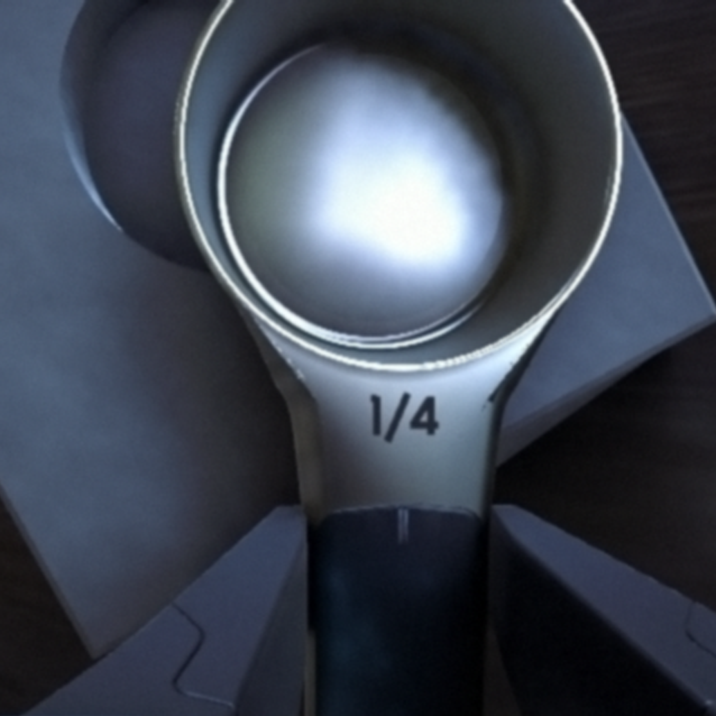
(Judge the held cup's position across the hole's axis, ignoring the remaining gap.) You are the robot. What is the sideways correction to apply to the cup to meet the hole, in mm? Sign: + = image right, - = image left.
-25 mm
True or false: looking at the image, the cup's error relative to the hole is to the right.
True
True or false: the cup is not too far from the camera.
True
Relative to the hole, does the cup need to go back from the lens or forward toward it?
Back from the lens, 9 mm.
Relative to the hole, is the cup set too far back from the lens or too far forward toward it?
Too far forward toward the lens, 9 mm.
